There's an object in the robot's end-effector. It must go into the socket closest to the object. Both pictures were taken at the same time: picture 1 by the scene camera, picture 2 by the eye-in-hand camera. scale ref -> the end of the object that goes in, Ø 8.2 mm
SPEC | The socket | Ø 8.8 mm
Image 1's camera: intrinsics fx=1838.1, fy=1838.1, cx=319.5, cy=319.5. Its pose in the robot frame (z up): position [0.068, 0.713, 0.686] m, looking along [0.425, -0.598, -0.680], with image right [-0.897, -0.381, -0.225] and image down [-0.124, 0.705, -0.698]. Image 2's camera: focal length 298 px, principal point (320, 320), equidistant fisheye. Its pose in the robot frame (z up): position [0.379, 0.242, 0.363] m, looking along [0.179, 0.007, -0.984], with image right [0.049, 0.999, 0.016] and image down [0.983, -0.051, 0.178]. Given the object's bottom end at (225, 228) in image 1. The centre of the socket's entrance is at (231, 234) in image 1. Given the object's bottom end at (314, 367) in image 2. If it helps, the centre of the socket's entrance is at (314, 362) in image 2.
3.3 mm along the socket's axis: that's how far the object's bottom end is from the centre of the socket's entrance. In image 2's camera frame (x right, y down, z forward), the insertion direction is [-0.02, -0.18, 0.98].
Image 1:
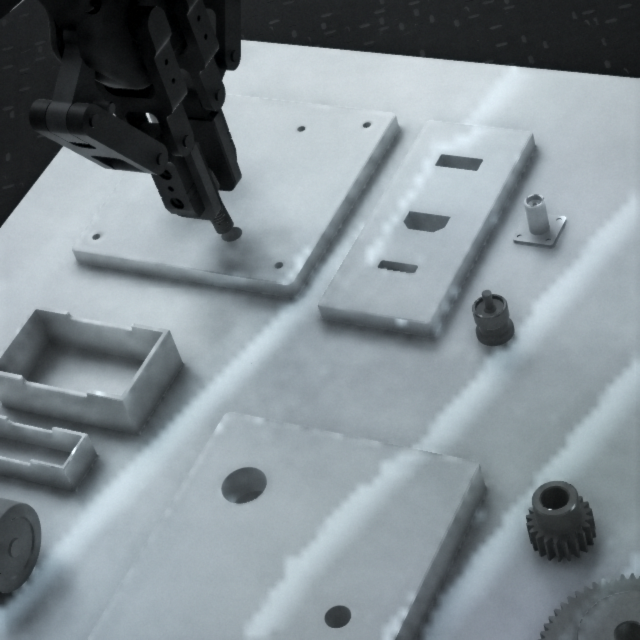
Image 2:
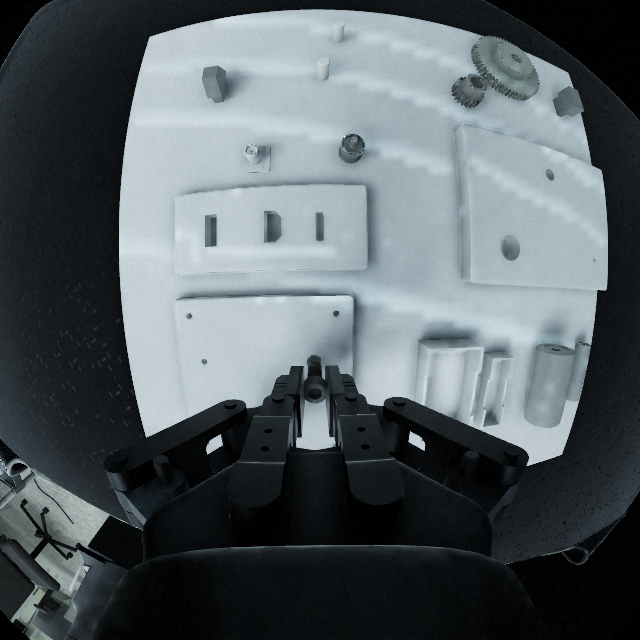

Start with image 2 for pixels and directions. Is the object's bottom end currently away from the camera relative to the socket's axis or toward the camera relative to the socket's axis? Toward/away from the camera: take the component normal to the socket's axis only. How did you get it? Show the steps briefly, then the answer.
Image 2: leading end at (314, 367), socket at (314, 362)
Image 1: leading end at (225, 228), socket at (231, 234)
Let g be the gap along the axis, d the offset away from image 2's camera, and s the offset to the right in image 2
s ≈ 0.3 mm
In image 2 it looks 2.9 mm out along the axis: 0.32 g + 0.95 d = 2.9
In image 1 it looks 3.2 mm out along the axis: 0.77 g + 0.42 d - 0.48 s = 3.2
Solving: g = 3.3 mm, d = 1.9 mm
=> Away

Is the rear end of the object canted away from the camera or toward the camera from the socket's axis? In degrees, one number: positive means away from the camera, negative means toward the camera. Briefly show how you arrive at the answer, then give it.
Leading end at (314, 367)
20 mm back along its center line: (314, 385)
If it were straight, that would be at (314, 379)
The difference has a component of 5.9 px away from the camera
At about 1.73 px/mm, that's 5.9 / 1.73 = 3.4 mm
Its rear end leans asin(3.4 / 20) = 10° that way, so its leading end points toward the camera
=> 10
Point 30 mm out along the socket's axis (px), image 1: (212, 180)
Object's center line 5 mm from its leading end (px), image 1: (220, 219)
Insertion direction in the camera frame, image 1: [0.23, 0.70, 0.68]
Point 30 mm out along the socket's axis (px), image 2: (314, 380)
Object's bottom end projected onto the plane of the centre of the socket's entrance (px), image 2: (314, 365)
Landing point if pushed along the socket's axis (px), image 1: (227, 233)

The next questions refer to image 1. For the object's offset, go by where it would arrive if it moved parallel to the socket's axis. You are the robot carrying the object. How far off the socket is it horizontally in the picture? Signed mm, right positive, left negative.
-1.6 mm

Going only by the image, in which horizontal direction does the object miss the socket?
Leftward
